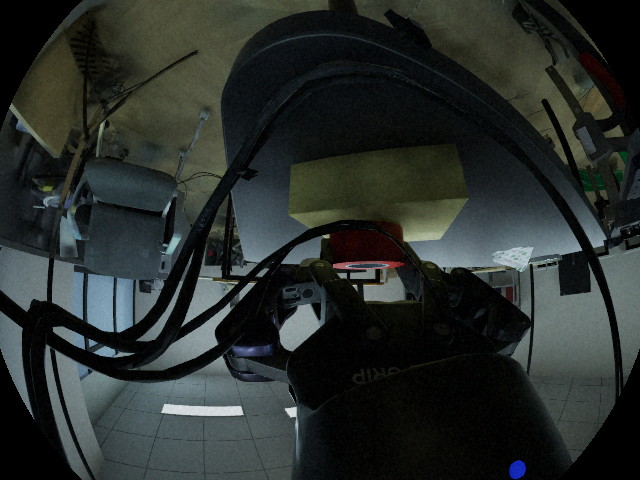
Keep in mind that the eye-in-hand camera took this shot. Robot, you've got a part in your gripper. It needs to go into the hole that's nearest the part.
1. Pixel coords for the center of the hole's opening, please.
[364, 228]
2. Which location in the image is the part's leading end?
[366, 231]
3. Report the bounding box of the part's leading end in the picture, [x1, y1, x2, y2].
[329, 220, 402, 239]
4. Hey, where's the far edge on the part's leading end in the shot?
[366, 239]
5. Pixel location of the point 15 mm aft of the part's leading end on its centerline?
[366, 252]
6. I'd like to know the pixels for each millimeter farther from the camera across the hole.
0.4
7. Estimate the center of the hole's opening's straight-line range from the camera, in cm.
16.7 cm
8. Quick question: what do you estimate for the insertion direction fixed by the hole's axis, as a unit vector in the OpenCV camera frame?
[0.01, -0.98, 0.21]
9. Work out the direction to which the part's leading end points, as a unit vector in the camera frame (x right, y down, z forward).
[0.01, -0.98, 0.21]
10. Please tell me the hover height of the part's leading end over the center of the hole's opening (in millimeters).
2.7
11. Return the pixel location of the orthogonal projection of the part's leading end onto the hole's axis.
[364, 232]
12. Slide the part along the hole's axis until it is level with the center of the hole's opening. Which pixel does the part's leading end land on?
[366, 227]
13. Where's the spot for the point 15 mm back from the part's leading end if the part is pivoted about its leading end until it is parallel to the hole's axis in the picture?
[366, 252]
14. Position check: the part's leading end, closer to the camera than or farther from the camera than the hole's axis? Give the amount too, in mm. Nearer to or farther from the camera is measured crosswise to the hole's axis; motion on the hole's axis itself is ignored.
Can't tell exactly from this view: probably between 7.0 mm closer and 6.0 mm farther. A closer look or another angle would help.
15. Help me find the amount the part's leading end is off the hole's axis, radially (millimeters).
3.2
